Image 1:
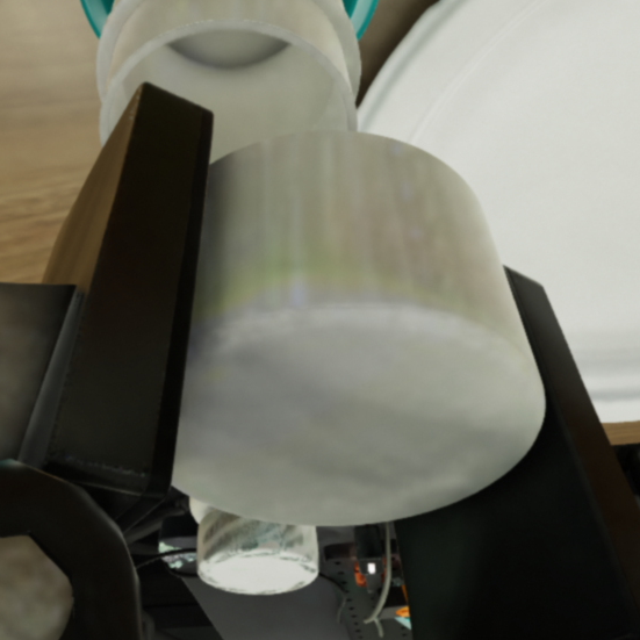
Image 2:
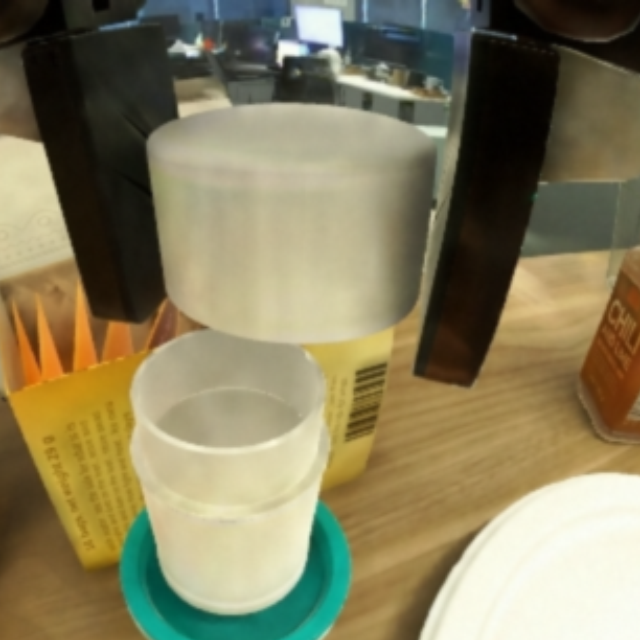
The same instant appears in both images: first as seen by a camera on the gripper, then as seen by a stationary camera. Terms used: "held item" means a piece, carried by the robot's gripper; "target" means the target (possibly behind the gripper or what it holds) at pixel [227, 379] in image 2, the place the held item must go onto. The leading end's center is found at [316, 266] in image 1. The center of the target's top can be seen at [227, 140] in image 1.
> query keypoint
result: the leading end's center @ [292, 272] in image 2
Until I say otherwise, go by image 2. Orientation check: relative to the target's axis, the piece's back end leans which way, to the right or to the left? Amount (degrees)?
Left, 1 deg
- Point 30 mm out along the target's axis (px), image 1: [223, 350]
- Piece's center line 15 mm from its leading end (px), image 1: [328, 394]
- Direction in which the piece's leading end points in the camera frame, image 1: [0.02, -0.71, 0.70]
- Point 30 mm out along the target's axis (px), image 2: [214, 186]
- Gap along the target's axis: 18.0 mm
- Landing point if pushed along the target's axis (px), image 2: [288, 379]
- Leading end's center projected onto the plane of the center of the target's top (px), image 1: [304, 155]

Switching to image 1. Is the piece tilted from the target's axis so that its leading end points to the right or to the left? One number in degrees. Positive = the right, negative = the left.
1
